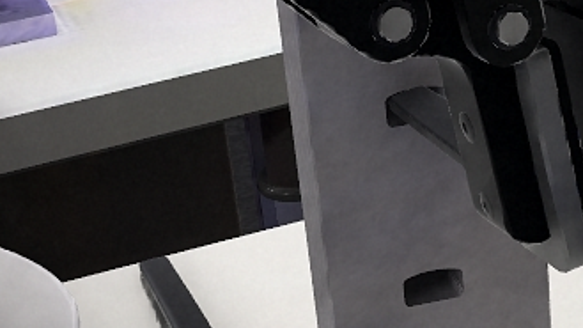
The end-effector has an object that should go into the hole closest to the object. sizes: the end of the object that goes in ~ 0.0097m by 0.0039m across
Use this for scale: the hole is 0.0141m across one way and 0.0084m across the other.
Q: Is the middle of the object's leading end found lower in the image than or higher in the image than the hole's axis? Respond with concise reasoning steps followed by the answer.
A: Leading end at (405, 96), hole at (417, 105)
Gap along the axis ≈ 2.3 mm
Pushed straight in, it lands at (403, 92)
Its miss has a component of 13.8 px toward the top of the picture
Scale that way ≈ 4.3 px/mm
Offset = 13.8 / 4.3 = 3.2 mm
So: higher
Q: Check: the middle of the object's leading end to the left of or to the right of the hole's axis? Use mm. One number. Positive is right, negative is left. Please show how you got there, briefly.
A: Leading end at (405, 96), hole at (417, 105)
Gap along the axis ≈ 2.3 mm
Pushed straight in, it lands at (403, 92)
Its miss has a component of 14.5 px left
Scale that way ≈ 4.51 px/mm
Offset = 14.5 / 4.51 = 3.2 mm
So: -3.2
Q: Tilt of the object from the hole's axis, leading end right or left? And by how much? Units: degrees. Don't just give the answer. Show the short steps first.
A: Leading end at (405, 96)
10 mm back along its center line: (423, 108)
If it were straight, that would be at (417, 113)
The difference has a component of 6.0 px right
At about 4.66 px/mm, that's 6.0 / 4.66 = 1.3 mm
Its back end leans asin(1.3 / 10) = 7° that way, so its leading end points left
So: left, 7°
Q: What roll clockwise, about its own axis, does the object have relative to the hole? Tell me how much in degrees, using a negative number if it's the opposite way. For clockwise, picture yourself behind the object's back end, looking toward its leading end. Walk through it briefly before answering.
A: Across its leading end, its midline runs from (387, 103) to (423, 89)
Matched to the hole, that would run from (387, 100) to (423, 92)
So it's rolled about 9° counterclockwise
So: -9
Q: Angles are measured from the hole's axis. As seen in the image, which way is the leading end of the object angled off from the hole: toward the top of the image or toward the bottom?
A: bottom
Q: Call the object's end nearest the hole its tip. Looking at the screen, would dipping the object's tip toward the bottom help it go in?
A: No
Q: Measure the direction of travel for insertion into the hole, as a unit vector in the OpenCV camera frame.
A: [-0.22, -0.41, 0.89]
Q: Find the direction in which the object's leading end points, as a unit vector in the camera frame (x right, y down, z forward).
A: [-0.35, -0.29, 0.89]
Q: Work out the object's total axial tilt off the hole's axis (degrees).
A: 10°
